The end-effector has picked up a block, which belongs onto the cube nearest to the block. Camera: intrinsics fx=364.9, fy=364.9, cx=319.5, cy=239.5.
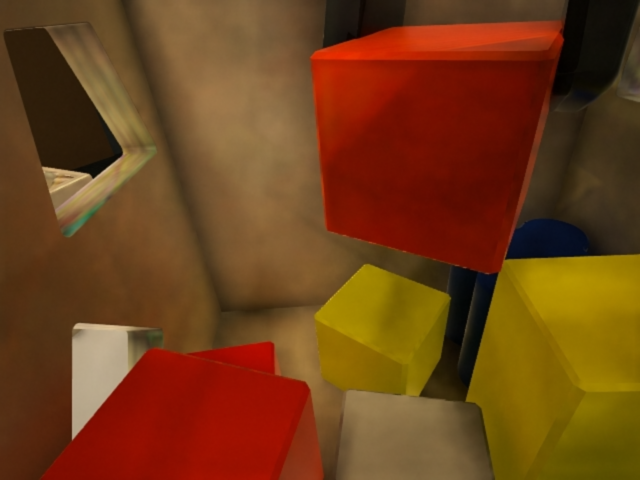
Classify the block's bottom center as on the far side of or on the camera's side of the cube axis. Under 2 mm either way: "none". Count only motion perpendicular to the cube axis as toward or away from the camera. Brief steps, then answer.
Bottom at (429, 211), cube at (382, 304)
Gap along the axis ≈ 39.6 mm
Pushed straight on, it lands at (414, 352)
Its miss has a component of 43.7 px towards the camera
Scale that way ≈ 2.88 px/mm
Offset = 43.7 / 2.88 = 15.2 mm
So: Camera's side
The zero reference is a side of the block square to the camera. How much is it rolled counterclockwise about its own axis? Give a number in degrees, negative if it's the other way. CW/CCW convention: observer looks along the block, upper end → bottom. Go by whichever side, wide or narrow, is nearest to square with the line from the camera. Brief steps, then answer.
Across its bottom, its midline runs from (359, 197) to (515, 229)
Square to the camera, that would run from (352, 206) to (515, 217)
So it's rolled about 15° clockwise
So: -15
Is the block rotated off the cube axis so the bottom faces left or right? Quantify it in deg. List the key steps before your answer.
Bottom at (429, 211)
20 mm back along its center line: (440, 97)
If it were straight, that would be at (441, 97)
The difference has a component of 0.9 px left
At about 6.9 px/mm, that's 0.9 / 6.9 = 0.1 mm
Its upper end leans asin(0.1 / 20) = 0° that way
So: 0 deg
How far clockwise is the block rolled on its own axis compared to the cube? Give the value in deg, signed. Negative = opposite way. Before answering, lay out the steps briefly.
Across its bottom, its midline runs from (359, 197) to (515, 229)
Matched to the cube, that would run from (362, 194) to (513, 233)
So it's rolled about 6° counterclockwise
So: -6
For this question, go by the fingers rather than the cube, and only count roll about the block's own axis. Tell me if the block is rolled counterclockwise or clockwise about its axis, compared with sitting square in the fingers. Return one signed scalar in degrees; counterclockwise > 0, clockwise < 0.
-4
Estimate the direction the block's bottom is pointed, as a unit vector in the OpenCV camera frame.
[0.08, 0.82, 0.56]
